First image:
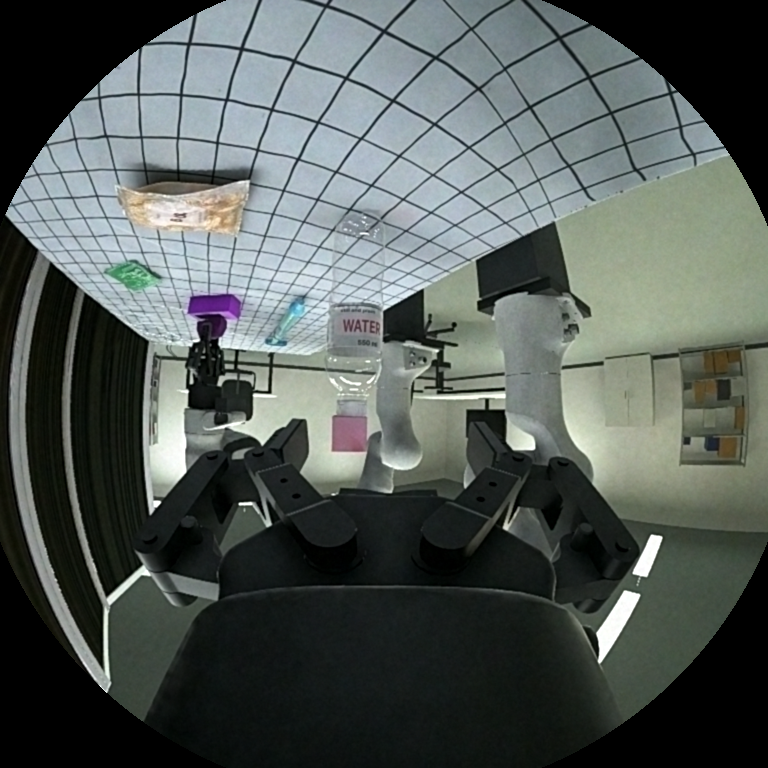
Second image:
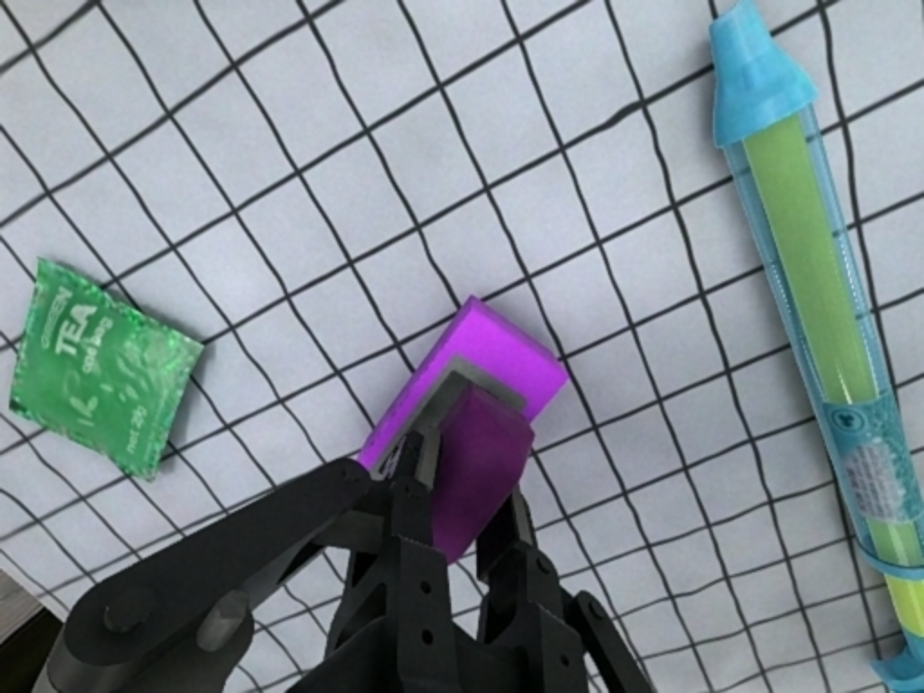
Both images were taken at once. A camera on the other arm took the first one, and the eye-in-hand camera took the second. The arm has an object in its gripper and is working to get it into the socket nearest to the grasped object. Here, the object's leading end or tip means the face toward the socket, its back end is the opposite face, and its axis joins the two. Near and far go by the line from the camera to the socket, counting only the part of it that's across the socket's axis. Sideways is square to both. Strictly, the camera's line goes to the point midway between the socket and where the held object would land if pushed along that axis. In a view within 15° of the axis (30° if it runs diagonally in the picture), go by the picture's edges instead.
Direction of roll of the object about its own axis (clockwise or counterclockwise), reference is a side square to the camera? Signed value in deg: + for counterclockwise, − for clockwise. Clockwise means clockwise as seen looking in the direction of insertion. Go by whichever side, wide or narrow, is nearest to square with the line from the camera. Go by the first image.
+30

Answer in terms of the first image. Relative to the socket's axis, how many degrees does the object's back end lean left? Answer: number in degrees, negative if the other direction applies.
-6

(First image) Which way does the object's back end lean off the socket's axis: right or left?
Right

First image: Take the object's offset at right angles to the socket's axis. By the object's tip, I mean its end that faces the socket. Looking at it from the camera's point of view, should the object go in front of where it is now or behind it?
front
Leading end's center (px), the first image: [211, 321]
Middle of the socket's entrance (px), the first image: [209, 316]
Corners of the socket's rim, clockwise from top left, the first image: [193, 314], [219, 313], [226, 318], [201, 319]
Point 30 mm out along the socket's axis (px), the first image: [207, 330]
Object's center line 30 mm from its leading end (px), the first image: [211, 334]
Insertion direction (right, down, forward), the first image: [0.02, -1.00, 0.08]
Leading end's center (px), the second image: [458, 454]
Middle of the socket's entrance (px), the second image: [442, 440]
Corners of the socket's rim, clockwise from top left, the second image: [453, 367], [513, 408], [432, 505], [375, 471]
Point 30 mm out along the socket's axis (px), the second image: [436, 482]
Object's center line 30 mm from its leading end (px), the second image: [462, 494]
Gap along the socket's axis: 0.8 cm
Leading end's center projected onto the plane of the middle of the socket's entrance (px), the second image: [458, 445]
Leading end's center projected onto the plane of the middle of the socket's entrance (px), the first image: [212, 317]
